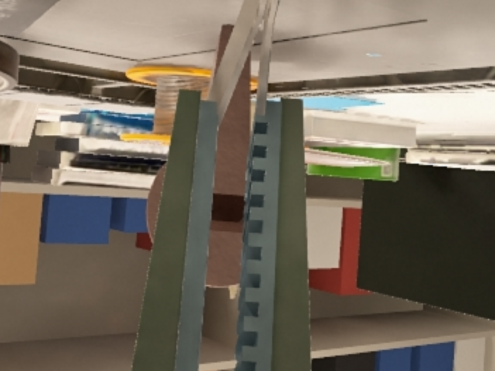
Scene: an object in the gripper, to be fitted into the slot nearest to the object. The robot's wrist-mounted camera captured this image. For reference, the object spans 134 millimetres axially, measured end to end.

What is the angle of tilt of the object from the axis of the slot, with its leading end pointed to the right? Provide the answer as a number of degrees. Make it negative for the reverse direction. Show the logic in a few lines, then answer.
Leading end at (215, 202)
50 mm back along its center line: (229, 145)
If it were straight, that would be at (226, 214)
The difference has a component of 3.6 px to the right
At about 5.11 px/mm, that's 3.6 / 5.11 = 0.7 mm
Its back end leans asin(0.7 / 50) = 1° that way, so its leading end points to the left
So: -1
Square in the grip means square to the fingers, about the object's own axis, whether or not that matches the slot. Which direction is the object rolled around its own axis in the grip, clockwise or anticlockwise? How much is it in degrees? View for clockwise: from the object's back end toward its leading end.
anticlockwise, 1 deg
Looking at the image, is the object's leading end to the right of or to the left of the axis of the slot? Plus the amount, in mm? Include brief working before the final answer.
Leading end at (215, 202), slot at (221, 212)
Gap along the axis ≈ 3.1 mm
Pushed straight in, it lands at (214, 202)
Its miss has a component of 6.4 px to the left
Scale that way ≈ 3.76 px/mm
Offset = 6.4 / 3.76 = 1.7 mm
So: left, 1.7 mm
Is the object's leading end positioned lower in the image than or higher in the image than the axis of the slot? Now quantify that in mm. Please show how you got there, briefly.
Leading end at (215, 202), slot at (221, 212)
Gap along the axis ≈ 3.1 mm
Pushed straight in, it lands at (214, 202)
Its miss has a component of 10.5 px toward the top of the picture
Scale that way ≈ 3.78 px/mm
Offset = 10.5 / 3.78 = 2.8 mm
So: higher, 2.8 mm
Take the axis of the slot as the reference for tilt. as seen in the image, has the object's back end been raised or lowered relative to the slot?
it's been raised.
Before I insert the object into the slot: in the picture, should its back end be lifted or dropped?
Dropped
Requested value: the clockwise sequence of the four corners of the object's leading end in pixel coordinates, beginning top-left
(178, 198), (251, 203), (251, 206), (178, 201)
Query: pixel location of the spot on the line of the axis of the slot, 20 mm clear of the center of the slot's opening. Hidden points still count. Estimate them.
(225, 217)
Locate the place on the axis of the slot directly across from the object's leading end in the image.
(221, 213)
